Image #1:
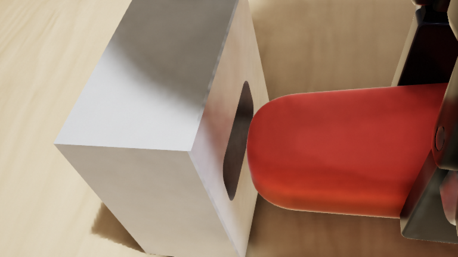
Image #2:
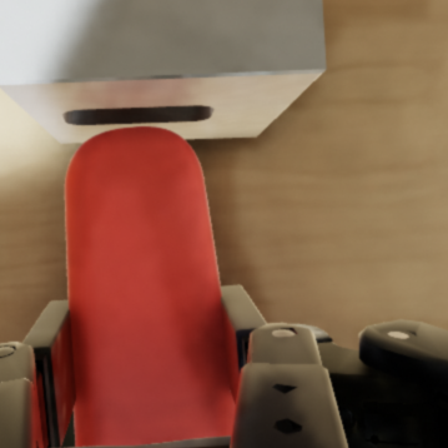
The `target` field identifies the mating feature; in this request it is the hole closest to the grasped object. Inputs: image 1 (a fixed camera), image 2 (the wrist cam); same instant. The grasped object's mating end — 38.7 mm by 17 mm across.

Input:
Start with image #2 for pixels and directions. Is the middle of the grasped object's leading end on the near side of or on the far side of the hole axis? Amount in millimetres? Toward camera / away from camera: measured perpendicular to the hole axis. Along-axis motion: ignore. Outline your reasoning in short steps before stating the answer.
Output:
Image #2: leading end at [129, 131], hole at [137, 116]
Image #1: leading end at [250, 148], hole at [239, 138]
Let g be the gap along the axis, d the offset away from image #2's camera, and s the offset to the right in image #2
s ≈ -2.2 mm
In image #2 it looks 3.9 mm out along the axis: 0.97 g + 0.23 d = 3.9
In image #1 it looks 3.3 mm across the axis (down is positive): 0.63 d - 0.78 s = 3.3
Solving: g = 3.4 mm, d = 2.5 mm
Final answer: 2.5 mm to the far side
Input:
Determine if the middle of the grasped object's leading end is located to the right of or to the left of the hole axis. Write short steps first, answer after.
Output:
Leading end at [129, 131], hole at [137, 116]
Gap along the axis ≈ 3.5 mm
Pushed straight in, it lands at [128, 118]
Its miss has a component of 8.4 px left
Scale that way ≈ 3.73 px/mm
Offset = 8.4 / 3.73 = 2.3 mm
Final answer: left
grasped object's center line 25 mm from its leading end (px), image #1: [330, 148]
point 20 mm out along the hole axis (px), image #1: [302, 140]
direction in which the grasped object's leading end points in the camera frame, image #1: [-0.97, 0.02, 0.25]
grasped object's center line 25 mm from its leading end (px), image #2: [138, 223]
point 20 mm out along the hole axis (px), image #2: [139, 191]
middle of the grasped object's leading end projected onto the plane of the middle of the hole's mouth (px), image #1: [239, 148]
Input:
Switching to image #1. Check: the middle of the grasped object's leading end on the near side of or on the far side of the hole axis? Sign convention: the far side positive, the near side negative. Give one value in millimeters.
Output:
0.5
